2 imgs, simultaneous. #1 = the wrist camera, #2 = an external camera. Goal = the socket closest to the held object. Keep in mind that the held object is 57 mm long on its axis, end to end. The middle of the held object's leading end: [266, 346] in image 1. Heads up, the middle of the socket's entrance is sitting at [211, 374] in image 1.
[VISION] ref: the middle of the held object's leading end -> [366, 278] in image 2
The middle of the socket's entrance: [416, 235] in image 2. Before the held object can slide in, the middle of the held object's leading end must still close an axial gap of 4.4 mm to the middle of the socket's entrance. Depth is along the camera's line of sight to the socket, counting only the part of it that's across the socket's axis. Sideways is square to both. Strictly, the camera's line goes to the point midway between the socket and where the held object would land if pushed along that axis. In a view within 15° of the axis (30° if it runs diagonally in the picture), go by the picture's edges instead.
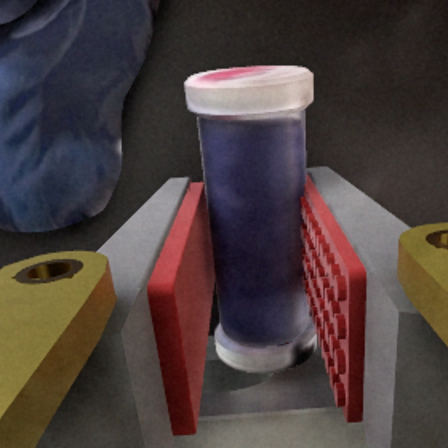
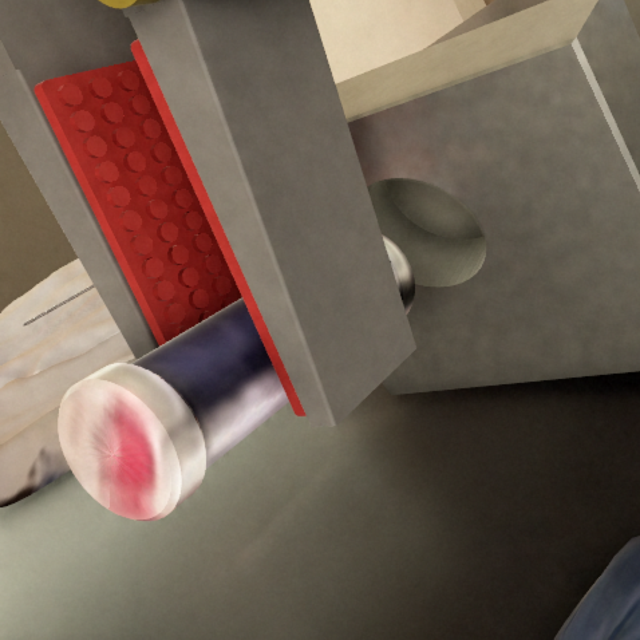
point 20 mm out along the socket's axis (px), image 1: [205, 285]
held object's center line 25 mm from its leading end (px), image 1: [260, 248]
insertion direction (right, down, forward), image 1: [0.06, 0.99, 0.16]
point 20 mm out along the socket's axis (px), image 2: [368, 309]
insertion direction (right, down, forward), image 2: [0.31, -0.63, 0.71]
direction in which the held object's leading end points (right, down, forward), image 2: [0.44, -0.29, 0.85]
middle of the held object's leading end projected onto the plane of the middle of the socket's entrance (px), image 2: [377, 263]
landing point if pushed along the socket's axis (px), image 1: [267, 365]
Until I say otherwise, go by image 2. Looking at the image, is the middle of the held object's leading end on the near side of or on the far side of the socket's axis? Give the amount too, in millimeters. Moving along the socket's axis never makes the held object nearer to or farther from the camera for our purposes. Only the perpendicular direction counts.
13 mm to the far side
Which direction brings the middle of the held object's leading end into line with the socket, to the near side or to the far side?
near side
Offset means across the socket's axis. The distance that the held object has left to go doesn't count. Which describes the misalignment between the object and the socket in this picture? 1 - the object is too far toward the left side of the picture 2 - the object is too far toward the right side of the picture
1
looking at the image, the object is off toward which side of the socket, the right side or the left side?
the left side
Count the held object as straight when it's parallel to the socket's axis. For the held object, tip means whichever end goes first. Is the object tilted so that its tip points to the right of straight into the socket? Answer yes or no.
yes
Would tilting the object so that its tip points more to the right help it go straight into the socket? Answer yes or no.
no
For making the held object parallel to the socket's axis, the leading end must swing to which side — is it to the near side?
yes
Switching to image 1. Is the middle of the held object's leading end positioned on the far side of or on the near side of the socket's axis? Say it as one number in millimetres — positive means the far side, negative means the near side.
4
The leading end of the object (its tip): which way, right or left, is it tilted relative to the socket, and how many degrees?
Right, 2°
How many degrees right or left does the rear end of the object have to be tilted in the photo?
2° right.
